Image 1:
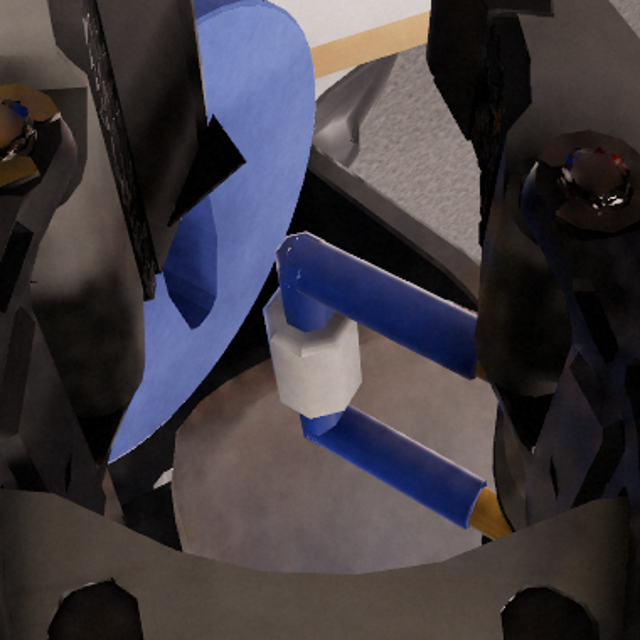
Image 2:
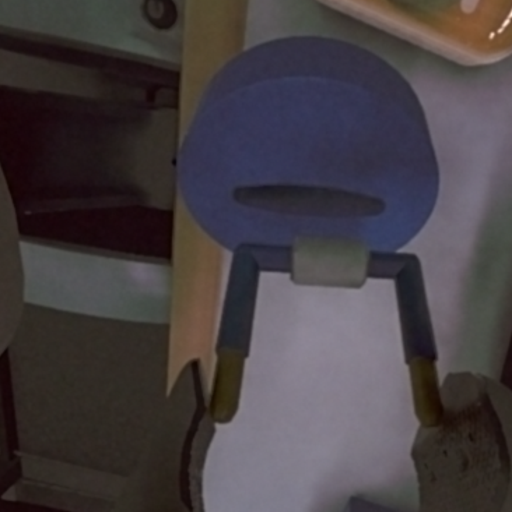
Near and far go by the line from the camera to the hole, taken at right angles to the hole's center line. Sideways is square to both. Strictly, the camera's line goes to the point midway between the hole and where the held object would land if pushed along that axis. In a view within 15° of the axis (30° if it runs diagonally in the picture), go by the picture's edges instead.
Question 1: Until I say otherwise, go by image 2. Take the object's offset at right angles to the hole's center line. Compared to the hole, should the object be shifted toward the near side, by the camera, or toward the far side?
Toward the far side, 12.6 mm.
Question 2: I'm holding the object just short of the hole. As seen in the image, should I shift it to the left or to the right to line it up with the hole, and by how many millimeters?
To the left, 8.7 mm
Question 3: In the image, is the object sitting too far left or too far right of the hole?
Right
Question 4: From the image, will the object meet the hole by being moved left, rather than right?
Yes
